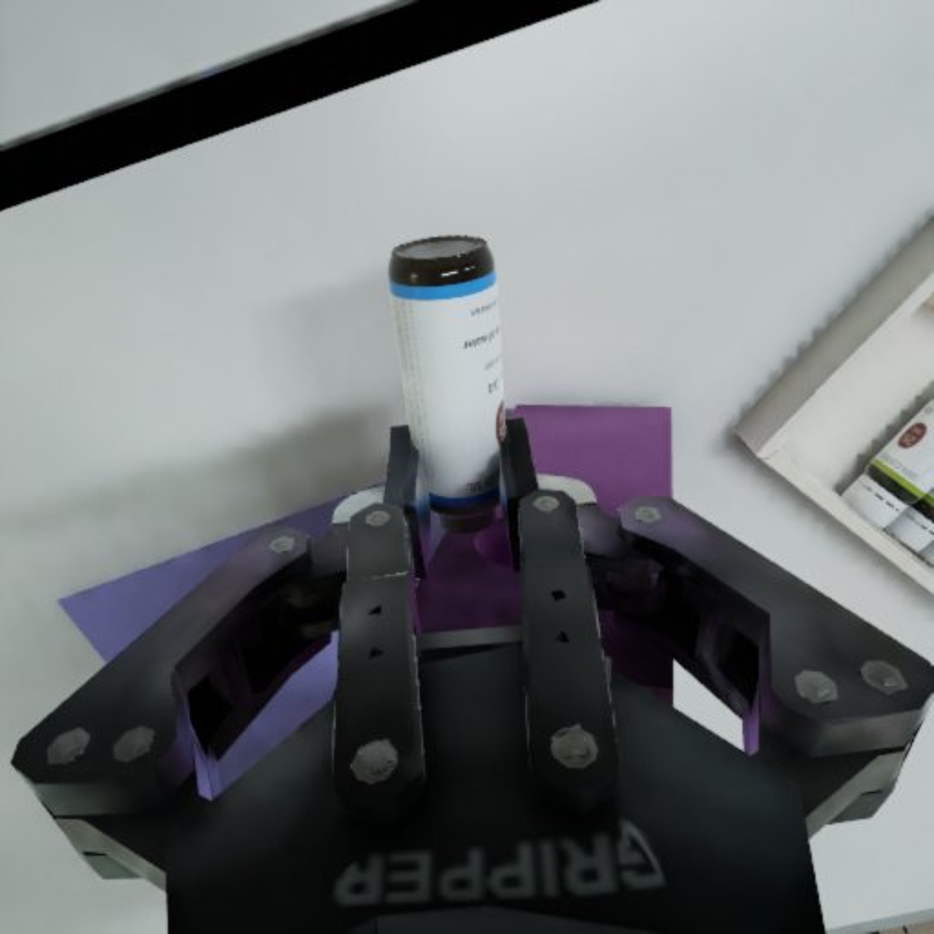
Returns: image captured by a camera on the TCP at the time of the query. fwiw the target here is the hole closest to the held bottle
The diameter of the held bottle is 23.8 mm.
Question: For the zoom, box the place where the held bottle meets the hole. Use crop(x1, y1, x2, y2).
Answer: crop(260, 240, 740, 720)
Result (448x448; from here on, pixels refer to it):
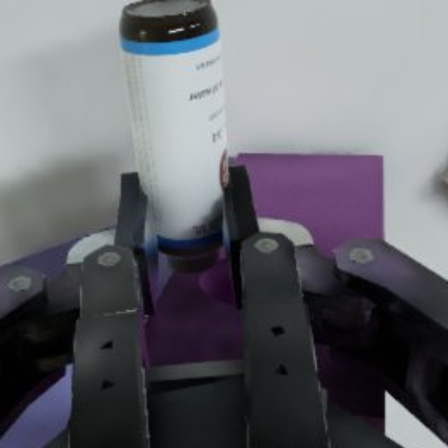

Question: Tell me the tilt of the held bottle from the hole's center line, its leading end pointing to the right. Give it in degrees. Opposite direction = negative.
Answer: 0

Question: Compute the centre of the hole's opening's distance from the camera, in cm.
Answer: 18.6 cm

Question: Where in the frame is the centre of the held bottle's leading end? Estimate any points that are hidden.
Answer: (192, 256)

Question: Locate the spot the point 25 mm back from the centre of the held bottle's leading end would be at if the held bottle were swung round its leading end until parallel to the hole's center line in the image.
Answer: (184, 177)

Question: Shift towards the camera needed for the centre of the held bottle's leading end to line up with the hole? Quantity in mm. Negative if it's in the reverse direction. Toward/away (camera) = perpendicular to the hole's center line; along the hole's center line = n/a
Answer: -0.7

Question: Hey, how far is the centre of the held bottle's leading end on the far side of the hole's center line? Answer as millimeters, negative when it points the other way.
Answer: -0.7

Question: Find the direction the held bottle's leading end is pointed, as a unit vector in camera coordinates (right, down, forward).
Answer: [0.08, 0.85, 0.52]

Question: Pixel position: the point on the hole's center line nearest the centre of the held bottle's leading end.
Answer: (246, 251)

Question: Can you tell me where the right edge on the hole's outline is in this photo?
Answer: (295, 274)

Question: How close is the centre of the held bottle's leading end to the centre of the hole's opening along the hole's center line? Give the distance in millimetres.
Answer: 9.0 mm

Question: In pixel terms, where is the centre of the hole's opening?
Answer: (247, 278)

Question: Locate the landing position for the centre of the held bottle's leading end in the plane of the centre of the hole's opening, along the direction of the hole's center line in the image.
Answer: (195, 283)

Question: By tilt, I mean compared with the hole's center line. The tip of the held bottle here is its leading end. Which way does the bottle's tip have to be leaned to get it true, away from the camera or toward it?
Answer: Toward

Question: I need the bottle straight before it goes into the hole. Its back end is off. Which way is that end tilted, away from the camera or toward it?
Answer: Toward the camera.
